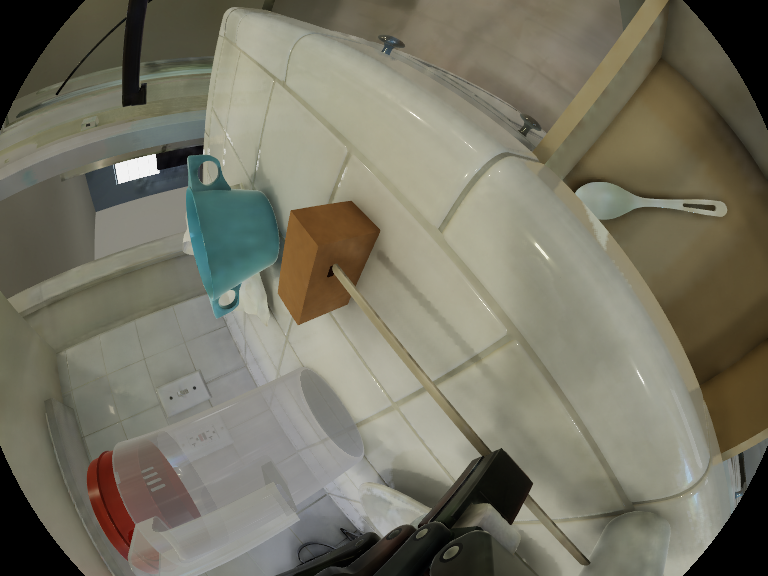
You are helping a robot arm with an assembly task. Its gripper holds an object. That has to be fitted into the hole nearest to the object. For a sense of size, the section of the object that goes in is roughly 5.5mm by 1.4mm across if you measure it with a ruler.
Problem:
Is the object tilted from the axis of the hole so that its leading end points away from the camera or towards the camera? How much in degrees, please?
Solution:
1° away

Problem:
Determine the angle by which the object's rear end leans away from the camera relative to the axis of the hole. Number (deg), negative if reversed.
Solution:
-1

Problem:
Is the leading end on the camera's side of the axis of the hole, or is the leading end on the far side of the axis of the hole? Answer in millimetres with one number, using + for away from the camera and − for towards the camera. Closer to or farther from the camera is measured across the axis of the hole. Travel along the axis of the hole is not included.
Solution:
-8.0

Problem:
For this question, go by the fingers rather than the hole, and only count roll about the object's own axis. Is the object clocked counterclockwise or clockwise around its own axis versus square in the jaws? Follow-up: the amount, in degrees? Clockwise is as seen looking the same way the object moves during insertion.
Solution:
Can't tell exactly from this view: probably between 10° clockwise and 28° counterclockwise. I'd look again from closer, or from another side.

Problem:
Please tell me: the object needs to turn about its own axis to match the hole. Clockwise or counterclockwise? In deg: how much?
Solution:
Unclear from this view: probably between 28° clockwise and 10° counterclockwise. A closer look or another angle would help.

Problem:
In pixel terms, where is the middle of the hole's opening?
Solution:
(331, 271)

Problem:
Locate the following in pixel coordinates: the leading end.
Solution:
(333, 266)

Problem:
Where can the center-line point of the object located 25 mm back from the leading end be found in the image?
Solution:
(367, 308)

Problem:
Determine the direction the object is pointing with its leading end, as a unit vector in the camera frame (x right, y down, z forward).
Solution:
[-0.60, -0.71, 0.36]

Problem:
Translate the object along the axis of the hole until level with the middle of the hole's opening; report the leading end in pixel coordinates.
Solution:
(329, 261)
